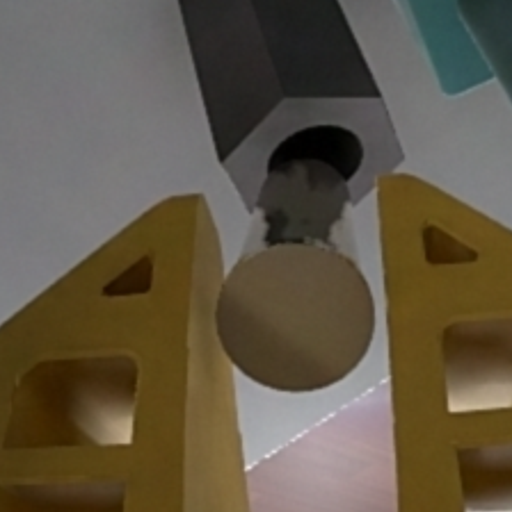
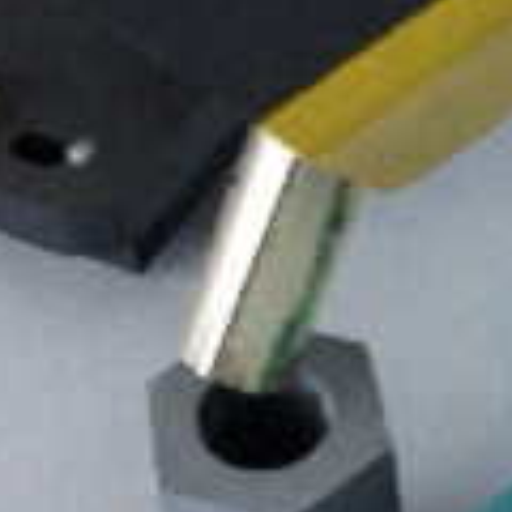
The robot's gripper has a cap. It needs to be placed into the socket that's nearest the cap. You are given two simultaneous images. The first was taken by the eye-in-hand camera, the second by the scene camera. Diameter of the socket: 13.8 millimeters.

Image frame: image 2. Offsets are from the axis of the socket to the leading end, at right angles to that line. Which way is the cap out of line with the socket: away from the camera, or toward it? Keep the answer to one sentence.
It is out of line away from the camera.
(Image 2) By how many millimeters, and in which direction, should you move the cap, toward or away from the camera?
2.8 mm toward the camera
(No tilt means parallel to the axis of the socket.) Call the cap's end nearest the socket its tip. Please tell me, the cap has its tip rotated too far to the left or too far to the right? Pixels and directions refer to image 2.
Too far to the left.
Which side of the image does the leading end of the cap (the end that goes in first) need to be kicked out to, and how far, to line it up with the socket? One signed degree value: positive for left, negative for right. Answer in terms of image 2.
-30.2°
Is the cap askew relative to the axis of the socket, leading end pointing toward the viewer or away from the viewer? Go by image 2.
Toward
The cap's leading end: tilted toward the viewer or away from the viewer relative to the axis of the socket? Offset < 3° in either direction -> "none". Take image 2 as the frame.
Toward
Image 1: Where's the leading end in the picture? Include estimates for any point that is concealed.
x=304, y=203
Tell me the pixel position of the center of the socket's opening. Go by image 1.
x=315, y=162
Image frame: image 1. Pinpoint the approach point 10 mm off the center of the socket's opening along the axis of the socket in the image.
x=334, y=213
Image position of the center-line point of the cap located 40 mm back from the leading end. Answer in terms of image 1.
x=296, y=303
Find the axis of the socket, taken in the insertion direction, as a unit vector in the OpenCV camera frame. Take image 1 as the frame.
[-0.29, -0.70, 0.65]
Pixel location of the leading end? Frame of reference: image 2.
x=233, y=359
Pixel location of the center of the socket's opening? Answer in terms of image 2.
x=263, y=414
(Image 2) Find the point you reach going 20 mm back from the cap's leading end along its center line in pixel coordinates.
x=303, y=180
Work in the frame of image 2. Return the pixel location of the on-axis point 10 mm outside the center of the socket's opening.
x=250, y=351
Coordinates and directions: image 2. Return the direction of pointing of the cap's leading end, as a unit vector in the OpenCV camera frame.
[-0.30, 0.88, 0.37]
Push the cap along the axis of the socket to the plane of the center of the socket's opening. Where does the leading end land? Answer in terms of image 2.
x=242, y=396
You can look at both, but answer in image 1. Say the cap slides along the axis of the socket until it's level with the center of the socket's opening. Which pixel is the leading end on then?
x=294, y=172
